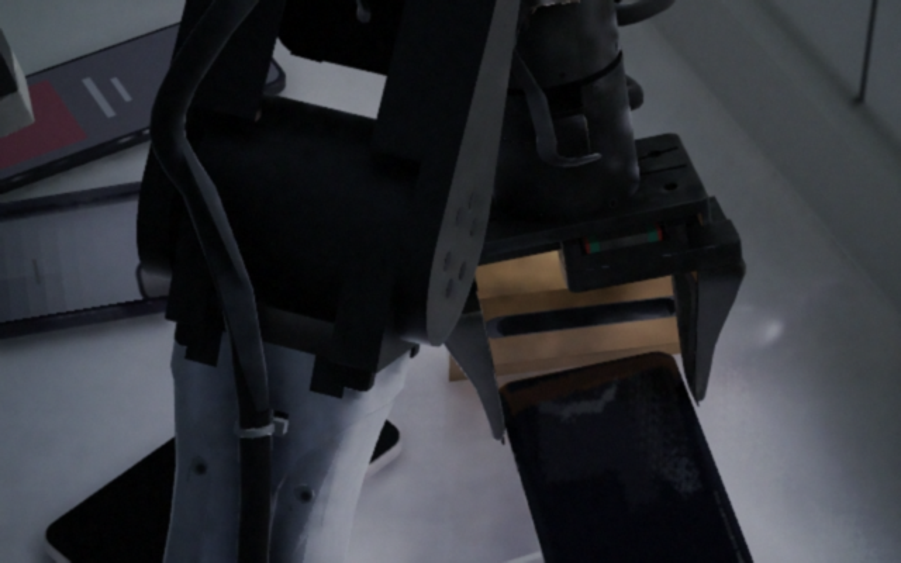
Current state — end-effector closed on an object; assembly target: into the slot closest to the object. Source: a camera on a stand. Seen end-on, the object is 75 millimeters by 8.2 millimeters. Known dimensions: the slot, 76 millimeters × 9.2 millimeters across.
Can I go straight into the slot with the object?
Not yet. Roll the object 6.3° clockwise, as seen from its rear end. Move the object 9.6 mm right and 12.8 mm to the near side. Then guide it straight in.
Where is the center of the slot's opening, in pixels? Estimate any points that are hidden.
x=587, y=316
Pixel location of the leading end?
x=582, y=370
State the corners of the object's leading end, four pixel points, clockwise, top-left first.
x=500, y=381, x=662, y=347, x=663, y=360, x=502, y=394
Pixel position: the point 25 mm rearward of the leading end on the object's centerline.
x=594, y=405
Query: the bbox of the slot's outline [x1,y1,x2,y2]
[496, 296, 677, 336]
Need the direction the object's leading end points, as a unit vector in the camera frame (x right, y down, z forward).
[-0.15, -0.53, 0.83]
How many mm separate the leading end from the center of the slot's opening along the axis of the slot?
16.6 mm
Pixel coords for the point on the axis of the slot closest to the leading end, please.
x=595, y=338
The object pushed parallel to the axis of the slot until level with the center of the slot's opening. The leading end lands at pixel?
x=574, y=348
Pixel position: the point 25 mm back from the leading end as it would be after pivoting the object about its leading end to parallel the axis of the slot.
x=595, y=404
